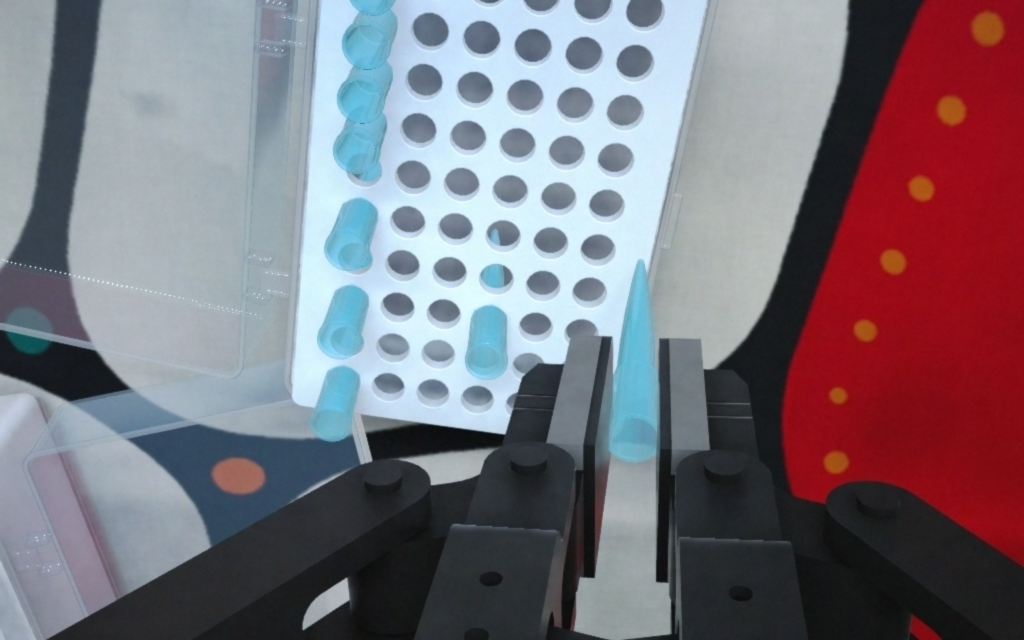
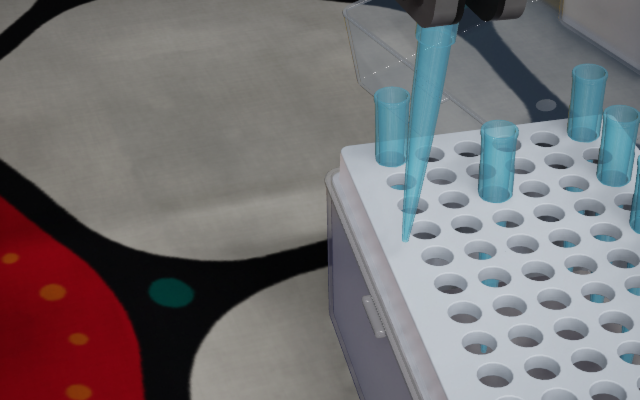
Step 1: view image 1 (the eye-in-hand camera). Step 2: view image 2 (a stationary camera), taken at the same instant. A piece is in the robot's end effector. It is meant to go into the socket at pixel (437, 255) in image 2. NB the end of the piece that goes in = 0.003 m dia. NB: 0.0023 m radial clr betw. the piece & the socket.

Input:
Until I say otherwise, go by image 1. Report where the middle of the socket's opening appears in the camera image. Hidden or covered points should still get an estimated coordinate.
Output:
[597, 250]
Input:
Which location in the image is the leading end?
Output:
[640, 262]
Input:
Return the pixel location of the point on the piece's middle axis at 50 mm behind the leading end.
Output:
[635, 375]
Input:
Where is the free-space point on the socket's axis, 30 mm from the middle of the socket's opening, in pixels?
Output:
[604, 310]
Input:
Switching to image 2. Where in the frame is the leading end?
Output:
[405, 240]
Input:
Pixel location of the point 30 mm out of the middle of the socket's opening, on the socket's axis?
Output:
[444, 149]
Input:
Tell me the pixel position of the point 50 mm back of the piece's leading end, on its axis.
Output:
[433, 47]
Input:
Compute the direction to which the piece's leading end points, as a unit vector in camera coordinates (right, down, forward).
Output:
[-0.09, 0.83, 0.55]
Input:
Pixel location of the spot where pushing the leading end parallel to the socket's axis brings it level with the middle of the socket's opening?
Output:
[404, 265]
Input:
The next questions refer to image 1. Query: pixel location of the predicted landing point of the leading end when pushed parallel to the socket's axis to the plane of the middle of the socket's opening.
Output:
[638, 248]
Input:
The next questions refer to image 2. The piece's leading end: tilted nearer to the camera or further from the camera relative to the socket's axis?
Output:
nearer
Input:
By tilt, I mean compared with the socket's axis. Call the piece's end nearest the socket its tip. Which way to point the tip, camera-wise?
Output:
Away from the camera.
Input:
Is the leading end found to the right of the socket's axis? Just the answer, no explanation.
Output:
no
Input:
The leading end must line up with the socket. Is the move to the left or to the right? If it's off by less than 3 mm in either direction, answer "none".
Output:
right
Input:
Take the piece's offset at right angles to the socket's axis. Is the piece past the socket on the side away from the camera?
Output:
No
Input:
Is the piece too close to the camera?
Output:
Yes.
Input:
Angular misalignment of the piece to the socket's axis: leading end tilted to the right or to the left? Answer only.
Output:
left
